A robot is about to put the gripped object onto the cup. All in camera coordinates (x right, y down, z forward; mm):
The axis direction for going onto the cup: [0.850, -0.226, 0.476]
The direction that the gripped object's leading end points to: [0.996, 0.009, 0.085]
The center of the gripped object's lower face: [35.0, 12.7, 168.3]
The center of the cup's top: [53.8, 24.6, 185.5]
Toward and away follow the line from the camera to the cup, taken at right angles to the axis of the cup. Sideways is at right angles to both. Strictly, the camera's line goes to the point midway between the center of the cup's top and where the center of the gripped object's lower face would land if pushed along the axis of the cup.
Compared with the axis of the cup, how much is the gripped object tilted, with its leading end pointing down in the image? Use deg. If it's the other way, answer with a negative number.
20
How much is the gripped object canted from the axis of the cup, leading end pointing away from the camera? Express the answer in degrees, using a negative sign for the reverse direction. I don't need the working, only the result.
-20
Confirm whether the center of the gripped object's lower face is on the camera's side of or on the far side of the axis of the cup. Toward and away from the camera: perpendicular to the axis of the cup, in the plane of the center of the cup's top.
camera's side
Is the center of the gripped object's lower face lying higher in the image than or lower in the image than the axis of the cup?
higher
